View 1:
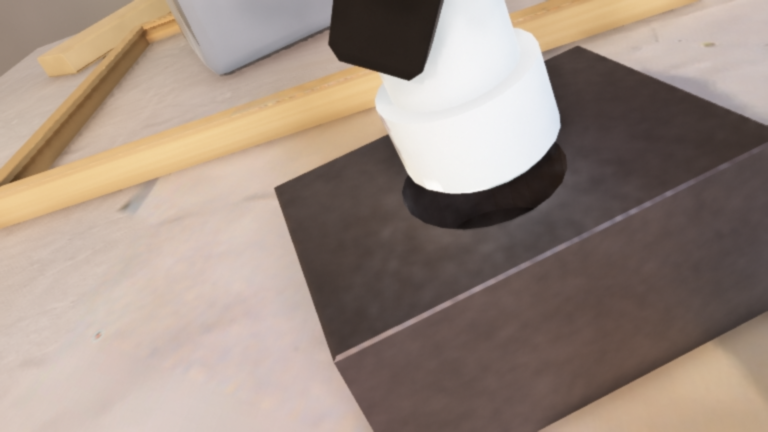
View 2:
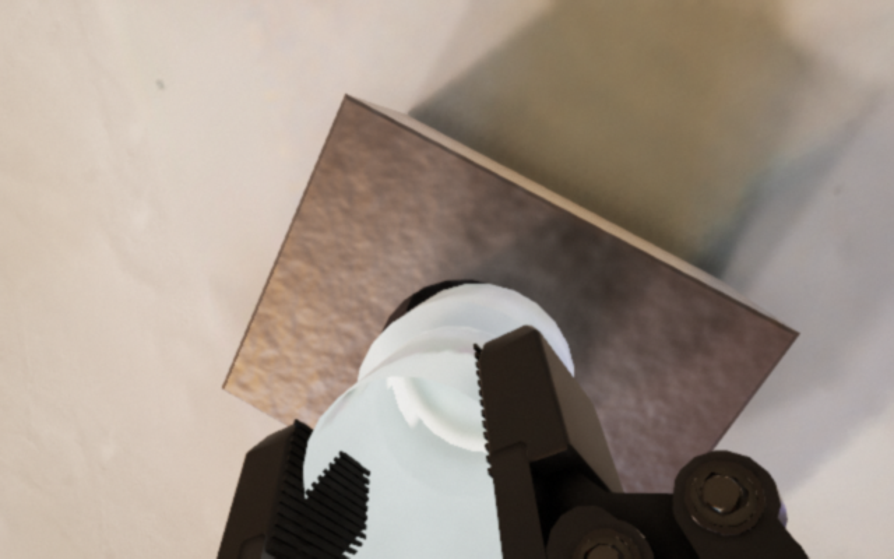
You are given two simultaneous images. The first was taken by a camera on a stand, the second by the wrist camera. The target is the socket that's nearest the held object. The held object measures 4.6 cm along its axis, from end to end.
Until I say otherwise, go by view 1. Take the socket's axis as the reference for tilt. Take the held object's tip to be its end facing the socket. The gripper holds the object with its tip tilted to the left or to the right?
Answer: The tip is tilted to the right.
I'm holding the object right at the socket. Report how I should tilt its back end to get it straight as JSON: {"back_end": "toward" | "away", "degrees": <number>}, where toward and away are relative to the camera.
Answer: {"back_end": "away", "degrees": 1.7}
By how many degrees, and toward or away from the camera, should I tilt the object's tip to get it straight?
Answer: 1.7 degrees, toward the camera.
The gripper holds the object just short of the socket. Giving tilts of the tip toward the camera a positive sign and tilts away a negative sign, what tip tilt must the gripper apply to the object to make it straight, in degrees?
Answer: +1.7°
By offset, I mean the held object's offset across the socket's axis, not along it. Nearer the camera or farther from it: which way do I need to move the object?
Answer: Nearer the camera.
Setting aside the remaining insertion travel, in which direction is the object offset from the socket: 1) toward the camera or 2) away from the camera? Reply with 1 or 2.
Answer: 2
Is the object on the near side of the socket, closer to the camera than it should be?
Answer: No
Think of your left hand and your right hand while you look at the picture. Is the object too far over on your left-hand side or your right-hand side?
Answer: It's too far over on the right-hand side.
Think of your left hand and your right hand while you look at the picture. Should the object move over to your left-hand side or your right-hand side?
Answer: It should move over to the left-hand side.
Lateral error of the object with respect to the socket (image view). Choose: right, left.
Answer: Right
